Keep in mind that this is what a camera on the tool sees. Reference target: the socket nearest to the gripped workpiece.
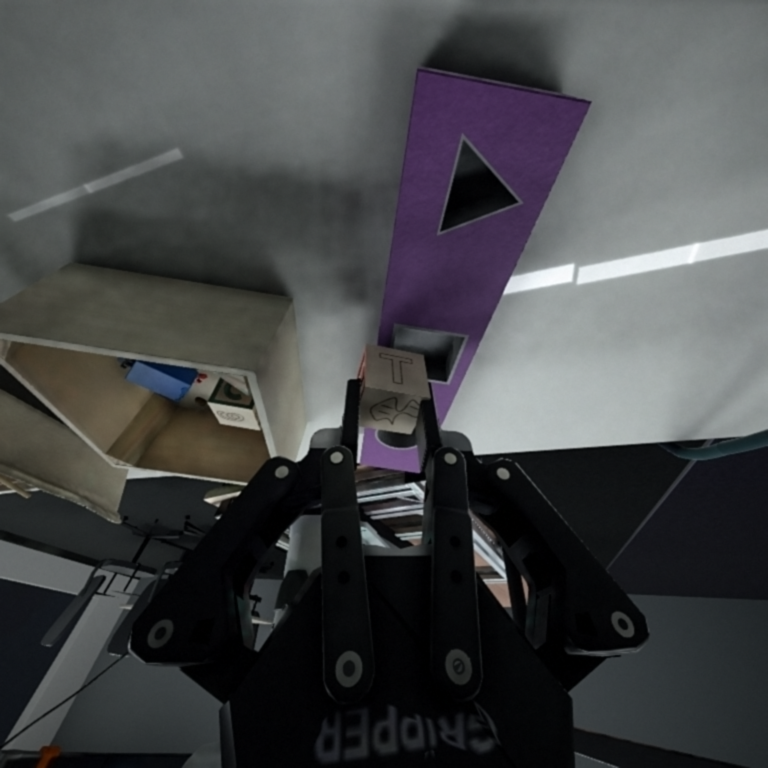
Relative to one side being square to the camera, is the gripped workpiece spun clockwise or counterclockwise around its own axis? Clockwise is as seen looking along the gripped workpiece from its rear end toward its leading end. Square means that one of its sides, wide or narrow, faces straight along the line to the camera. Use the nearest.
clockwise

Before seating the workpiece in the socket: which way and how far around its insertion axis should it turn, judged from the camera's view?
counterclockwise 8°

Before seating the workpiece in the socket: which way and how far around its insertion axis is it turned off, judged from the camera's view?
clockwise 8°

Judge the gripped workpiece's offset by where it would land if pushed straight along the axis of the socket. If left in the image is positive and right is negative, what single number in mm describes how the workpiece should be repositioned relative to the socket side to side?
-19.1 mm

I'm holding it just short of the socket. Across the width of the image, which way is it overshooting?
To the left.

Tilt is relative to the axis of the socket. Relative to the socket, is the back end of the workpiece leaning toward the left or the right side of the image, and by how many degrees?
Toward the right side, 6 degrees

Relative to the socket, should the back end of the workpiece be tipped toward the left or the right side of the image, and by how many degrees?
Toward the left side, 6 degrees

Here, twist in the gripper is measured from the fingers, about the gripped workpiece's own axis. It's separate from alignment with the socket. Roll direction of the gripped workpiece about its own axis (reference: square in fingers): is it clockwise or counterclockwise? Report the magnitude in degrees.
clockwise, 12°

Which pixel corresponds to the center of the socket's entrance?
x=424, y=356

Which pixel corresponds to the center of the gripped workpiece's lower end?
x=387, y=369

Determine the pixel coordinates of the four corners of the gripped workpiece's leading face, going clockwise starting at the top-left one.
x=366, y=342, x=423, y=354, x=406, y=391, x=354, y=382

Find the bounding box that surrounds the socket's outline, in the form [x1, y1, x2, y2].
[388, 326, 465, 382]

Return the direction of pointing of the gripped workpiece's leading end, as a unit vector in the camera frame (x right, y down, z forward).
[-0.01, -0.72, 0.69]

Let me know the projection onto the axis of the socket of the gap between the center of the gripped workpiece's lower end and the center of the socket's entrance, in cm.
1.09 cm

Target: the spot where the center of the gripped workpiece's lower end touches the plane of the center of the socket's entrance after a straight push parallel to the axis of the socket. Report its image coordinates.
x=389, y=355
